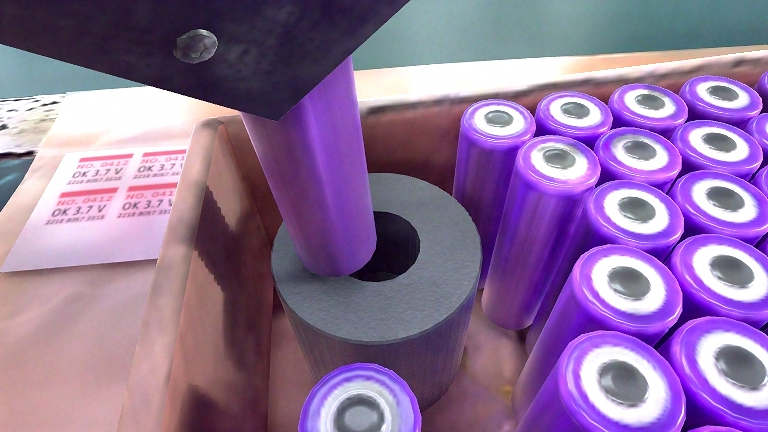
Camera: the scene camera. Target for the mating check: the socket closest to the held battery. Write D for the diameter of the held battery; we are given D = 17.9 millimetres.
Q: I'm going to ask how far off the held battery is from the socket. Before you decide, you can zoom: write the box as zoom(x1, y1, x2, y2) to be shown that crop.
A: zoom(150, 70, 460, 380)
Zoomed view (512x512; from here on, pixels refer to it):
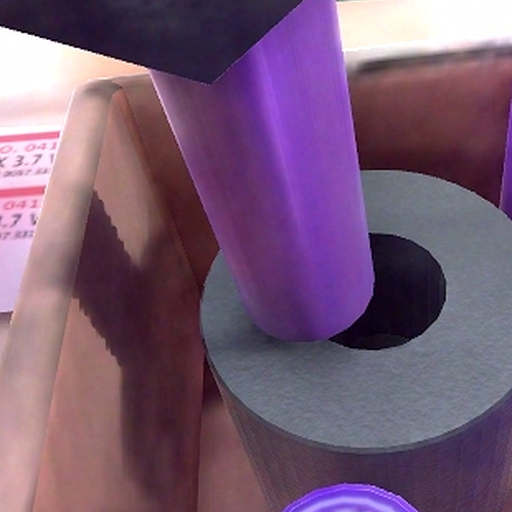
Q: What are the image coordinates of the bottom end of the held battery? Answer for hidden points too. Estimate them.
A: (309, 288)
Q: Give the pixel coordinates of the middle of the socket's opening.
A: (373, 287)
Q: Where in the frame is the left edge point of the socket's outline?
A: (299, 298)
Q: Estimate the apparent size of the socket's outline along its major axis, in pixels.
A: 146 px
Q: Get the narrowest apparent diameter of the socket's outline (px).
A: 116 px
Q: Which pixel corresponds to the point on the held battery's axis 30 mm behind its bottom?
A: (267, 130)
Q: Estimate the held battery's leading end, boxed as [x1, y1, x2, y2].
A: [244, 236, 375, 346]
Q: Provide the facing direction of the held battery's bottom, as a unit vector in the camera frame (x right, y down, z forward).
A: [0.07, 0.60, 0.79]
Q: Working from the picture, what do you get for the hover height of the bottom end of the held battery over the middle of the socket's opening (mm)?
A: 2.2 mm
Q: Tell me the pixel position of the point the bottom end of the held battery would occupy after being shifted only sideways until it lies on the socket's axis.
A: (372, 278)
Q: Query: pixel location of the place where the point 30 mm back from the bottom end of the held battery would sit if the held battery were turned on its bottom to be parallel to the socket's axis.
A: (277, 118)
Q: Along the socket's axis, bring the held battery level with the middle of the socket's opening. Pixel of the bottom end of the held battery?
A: (311, 298)
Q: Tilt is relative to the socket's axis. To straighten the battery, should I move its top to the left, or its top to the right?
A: Top to the right
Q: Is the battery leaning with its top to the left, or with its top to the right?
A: Top to the left
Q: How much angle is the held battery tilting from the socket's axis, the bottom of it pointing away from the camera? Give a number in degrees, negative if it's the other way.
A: 3.5
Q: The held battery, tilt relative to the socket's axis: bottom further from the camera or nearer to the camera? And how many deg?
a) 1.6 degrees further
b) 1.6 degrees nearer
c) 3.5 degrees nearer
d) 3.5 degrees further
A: d
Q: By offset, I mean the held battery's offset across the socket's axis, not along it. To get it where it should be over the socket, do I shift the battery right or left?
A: right
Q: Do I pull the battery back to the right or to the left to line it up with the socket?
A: right
